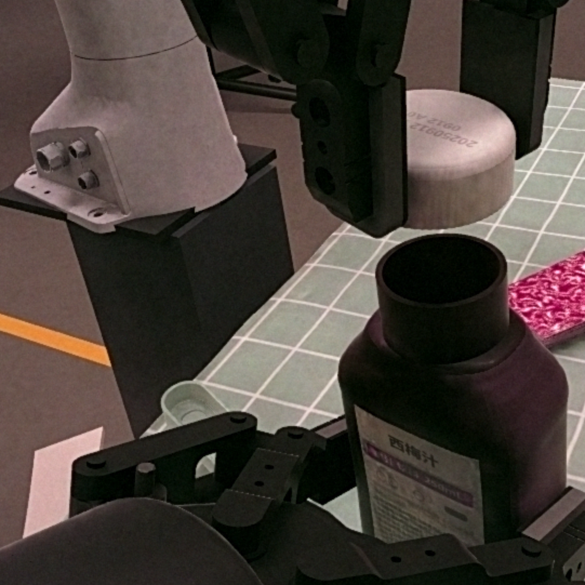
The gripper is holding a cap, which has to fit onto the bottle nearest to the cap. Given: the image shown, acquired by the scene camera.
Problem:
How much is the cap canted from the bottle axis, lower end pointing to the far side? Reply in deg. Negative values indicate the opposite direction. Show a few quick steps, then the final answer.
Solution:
If it were straight, the cap would be seen about 62° from end-on
It's seen about 58° from end-on
Its top leans 62 - 58 = 4° to the near side, so its lower end points to the far side
Answer: 4

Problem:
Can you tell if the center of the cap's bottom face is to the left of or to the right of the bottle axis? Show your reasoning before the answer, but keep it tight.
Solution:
Lower end at x=428, y=182, bottle at x=440, y=267
Gap along the axis ≈ 25.8 mm
Pushed straight on, it lands at x=435, y=270
Its miss has a component of 5.6 px left
Scale that way ≈ 3.83 px/mm
Offset = 5.6 / 3.83 = 1.5 mm
Answer: left

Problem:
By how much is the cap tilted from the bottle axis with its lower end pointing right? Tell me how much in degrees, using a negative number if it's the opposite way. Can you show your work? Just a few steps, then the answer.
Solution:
Lower end at x=428, y=182
10 mm back along its center line: x=428, y=147
If it were straight, that would be at x=425, y=145
The difference has a component of 3.0 px right
At about 4.17 px/mm, that's 3.0 / 4.17 = 0.7 mm
Its top leans asin(0.7 / 10) = 4° that way, so its lower end points left
Answer: -4
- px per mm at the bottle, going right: 3.8
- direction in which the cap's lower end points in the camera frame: [0.02, 0.83, 0.56]
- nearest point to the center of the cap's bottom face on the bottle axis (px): x=434, y=180
